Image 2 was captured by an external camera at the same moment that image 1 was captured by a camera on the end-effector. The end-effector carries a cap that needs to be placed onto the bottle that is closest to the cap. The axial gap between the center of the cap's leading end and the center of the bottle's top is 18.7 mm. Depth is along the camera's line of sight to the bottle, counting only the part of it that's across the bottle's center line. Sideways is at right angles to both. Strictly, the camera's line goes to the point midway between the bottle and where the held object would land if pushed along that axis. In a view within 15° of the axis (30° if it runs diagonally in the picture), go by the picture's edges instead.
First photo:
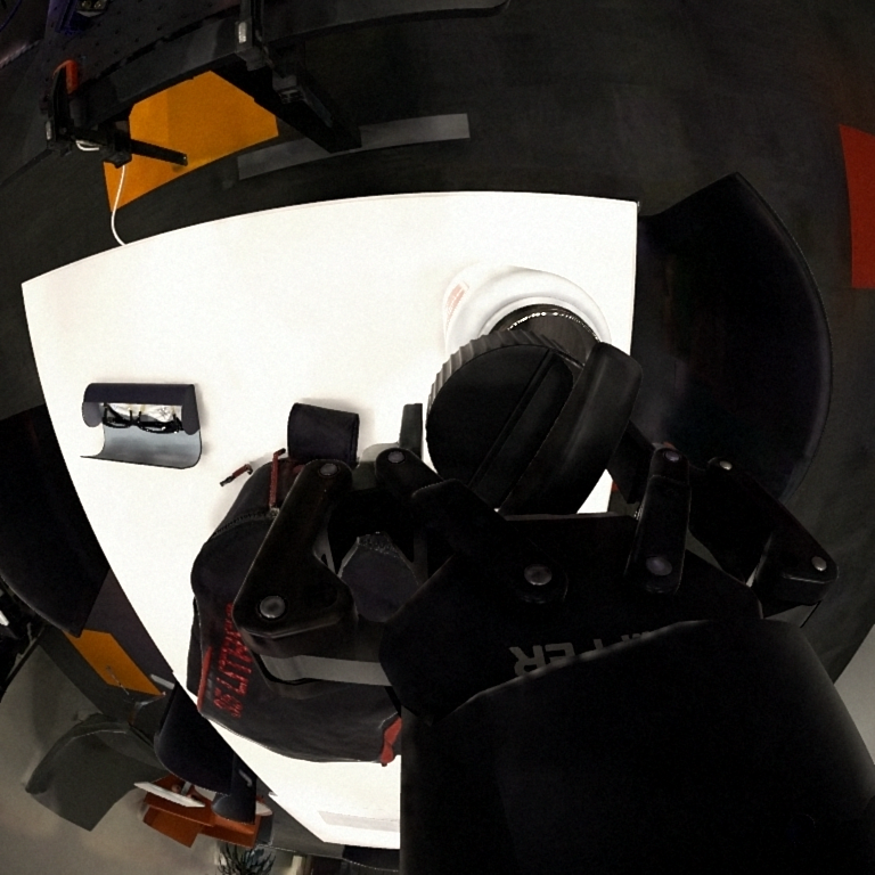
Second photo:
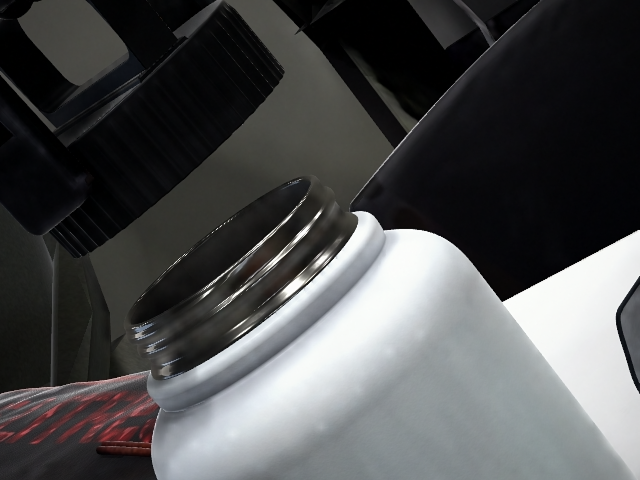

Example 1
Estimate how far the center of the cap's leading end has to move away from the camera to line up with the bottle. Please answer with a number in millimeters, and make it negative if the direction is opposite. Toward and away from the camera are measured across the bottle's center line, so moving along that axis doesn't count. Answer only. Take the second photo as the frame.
-21.6
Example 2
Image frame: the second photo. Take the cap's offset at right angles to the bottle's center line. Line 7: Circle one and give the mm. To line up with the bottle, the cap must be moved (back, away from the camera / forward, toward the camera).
Forward, toward the camera, 21.6 mm
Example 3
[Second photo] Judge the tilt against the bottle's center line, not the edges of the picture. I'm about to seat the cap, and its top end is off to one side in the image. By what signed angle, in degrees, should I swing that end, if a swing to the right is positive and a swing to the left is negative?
4°
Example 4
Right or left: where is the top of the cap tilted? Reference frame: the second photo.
left
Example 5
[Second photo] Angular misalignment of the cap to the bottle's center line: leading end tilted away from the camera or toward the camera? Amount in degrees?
toward, 1 deg
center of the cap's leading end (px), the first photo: [510, 409]
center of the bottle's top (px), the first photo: [548, 374]
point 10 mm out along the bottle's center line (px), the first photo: [553, 381]
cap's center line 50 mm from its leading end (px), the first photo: [536, 476]
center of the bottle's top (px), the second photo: [218, 249]
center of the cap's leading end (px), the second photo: [179, 164]
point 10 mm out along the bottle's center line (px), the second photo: [192, 216]
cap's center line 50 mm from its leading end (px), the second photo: [39, 9]
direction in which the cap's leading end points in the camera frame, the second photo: [0.66, 0.73, 0.16]
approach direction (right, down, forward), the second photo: [0.60, 0.78, 0.18]
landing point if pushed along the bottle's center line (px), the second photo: [227, 224]
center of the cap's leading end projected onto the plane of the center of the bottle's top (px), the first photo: [503, 394]
